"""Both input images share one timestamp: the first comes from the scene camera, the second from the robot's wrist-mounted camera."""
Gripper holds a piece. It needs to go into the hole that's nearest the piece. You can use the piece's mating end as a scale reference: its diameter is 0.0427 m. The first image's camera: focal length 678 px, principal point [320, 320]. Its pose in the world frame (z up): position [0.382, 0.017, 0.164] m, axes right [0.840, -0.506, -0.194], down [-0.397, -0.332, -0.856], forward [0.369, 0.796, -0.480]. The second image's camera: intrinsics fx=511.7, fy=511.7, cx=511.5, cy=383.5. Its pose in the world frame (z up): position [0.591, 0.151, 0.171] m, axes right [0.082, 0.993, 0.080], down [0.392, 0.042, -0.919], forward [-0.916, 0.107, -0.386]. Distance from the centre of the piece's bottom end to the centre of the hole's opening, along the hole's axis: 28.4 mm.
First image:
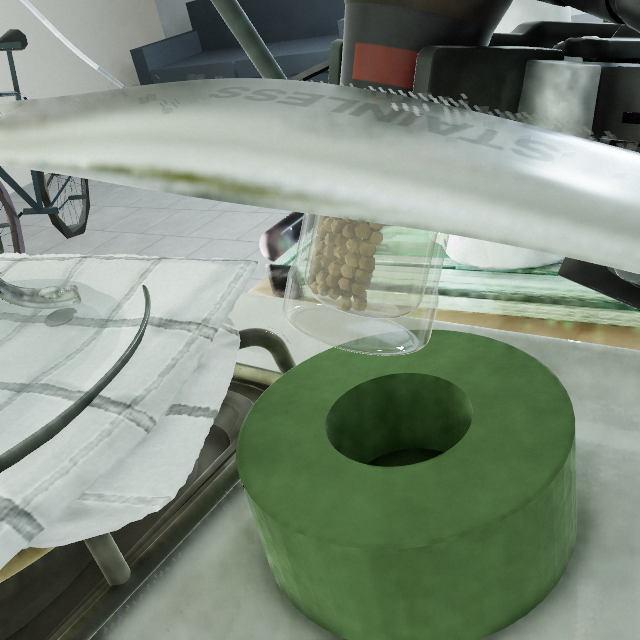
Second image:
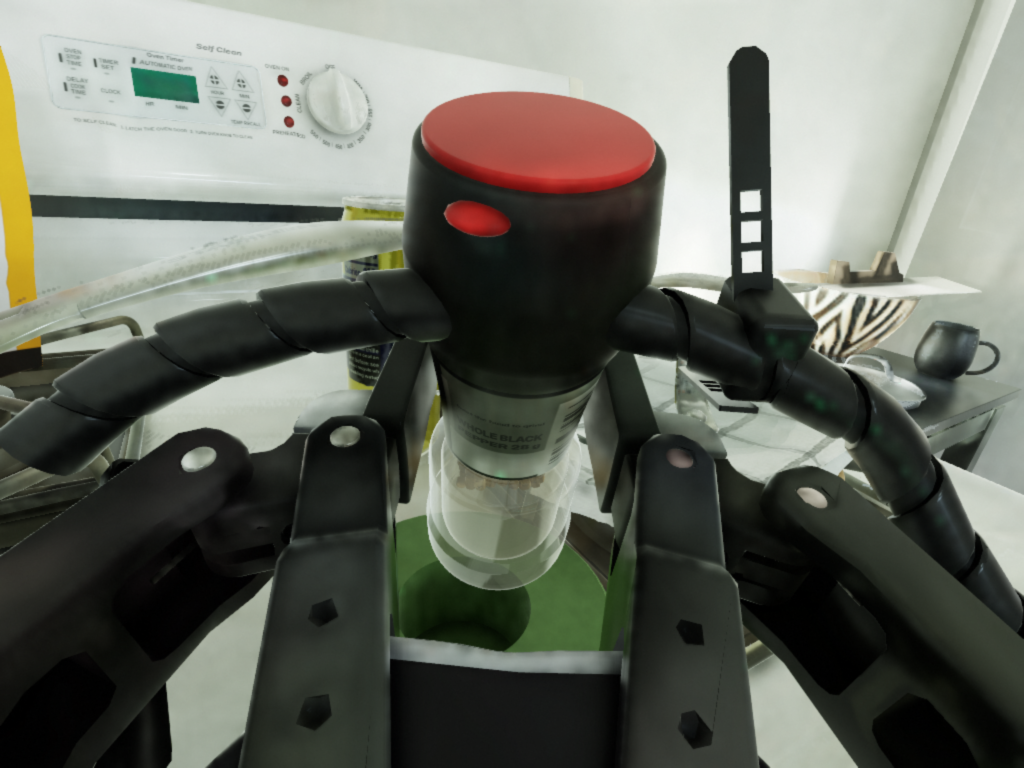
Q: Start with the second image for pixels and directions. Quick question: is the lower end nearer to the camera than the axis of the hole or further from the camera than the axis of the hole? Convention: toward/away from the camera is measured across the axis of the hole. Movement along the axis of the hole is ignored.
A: Further
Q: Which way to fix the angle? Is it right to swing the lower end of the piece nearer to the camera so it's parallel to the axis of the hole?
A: Yes
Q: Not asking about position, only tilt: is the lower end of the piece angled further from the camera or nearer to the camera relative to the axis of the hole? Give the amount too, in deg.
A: Further, 24°
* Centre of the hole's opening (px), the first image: [397, 415]
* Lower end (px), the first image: [354, 328]
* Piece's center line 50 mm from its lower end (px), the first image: [391, 151]
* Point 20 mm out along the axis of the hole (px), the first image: [387, 359]
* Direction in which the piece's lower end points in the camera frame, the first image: [-0.18, 0.93, 0.31]
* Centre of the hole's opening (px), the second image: [464, 603]
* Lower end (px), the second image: [497, 525]
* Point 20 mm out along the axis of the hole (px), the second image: [467, 554]
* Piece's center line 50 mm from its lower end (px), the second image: [508, 426]
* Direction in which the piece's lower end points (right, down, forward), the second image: [-0.07, 0.68, 0.73]
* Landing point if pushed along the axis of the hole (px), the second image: [491, 594]
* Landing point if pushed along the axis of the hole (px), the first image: [370, 407]
